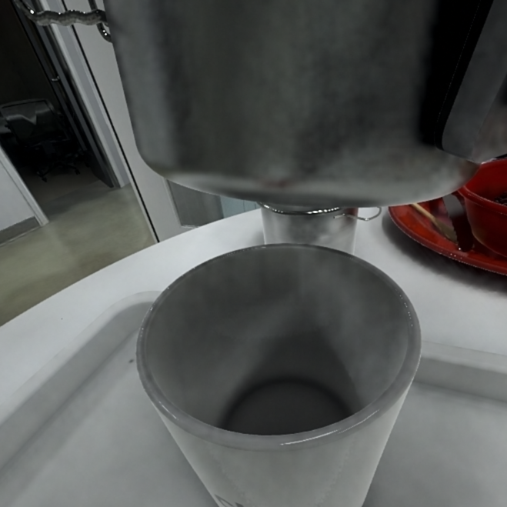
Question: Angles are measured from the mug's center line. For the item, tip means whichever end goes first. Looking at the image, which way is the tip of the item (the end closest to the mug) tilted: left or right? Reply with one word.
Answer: left
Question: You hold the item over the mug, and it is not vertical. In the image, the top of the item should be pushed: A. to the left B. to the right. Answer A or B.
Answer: A
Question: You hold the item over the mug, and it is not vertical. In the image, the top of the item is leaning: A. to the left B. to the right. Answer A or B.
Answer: B
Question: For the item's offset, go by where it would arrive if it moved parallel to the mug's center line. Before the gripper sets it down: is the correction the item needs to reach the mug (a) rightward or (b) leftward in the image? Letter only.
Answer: b
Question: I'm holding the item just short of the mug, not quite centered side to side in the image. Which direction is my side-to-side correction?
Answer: Leftward.
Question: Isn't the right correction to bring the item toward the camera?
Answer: Yes
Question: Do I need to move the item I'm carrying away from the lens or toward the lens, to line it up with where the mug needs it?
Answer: I need to move it toward the lens.
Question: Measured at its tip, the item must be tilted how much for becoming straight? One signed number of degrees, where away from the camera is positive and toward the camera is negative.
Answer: +4°
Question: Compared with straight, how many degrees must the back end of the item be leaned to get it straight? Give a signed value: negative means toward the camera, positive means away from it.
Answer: -4°
